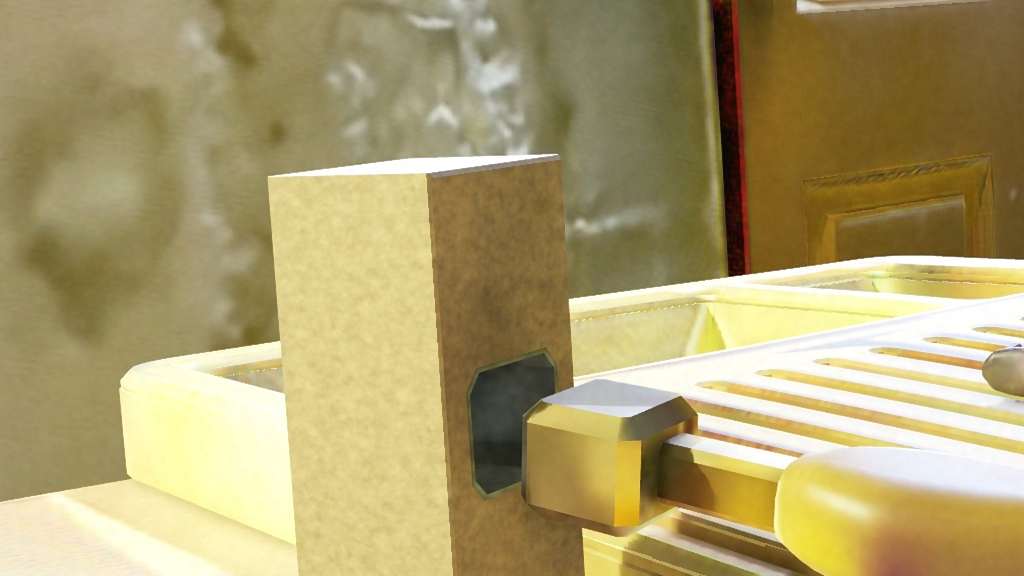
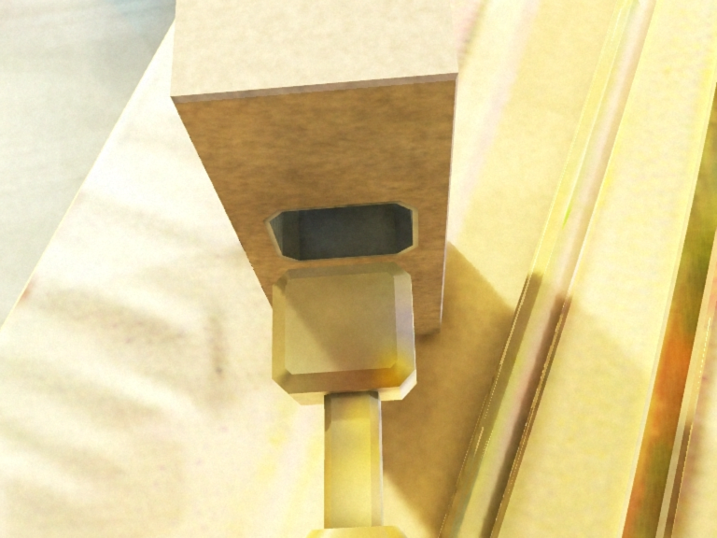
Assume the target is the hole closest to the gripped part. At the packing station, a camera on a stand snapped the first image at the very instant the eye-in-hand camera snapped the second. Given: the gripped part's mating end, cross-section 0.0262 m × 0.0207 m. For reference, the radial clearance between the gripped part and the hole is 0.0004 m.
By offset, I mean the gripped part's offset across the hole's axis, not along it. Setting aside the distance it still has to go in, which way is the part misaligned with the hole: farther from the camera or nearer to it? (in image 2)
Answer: Farther
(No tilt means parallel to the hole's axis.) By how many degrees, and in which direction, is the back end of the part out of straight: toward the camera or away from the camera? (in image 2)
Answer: 6°, away from the camera
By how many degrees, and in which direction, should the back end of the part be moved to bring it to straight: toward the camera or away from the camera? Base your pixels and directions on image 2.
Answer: 6°, toward the camera
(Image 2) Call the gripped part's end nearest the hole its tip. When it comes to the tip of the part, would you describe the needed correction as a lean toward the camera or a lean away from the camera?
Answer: Away
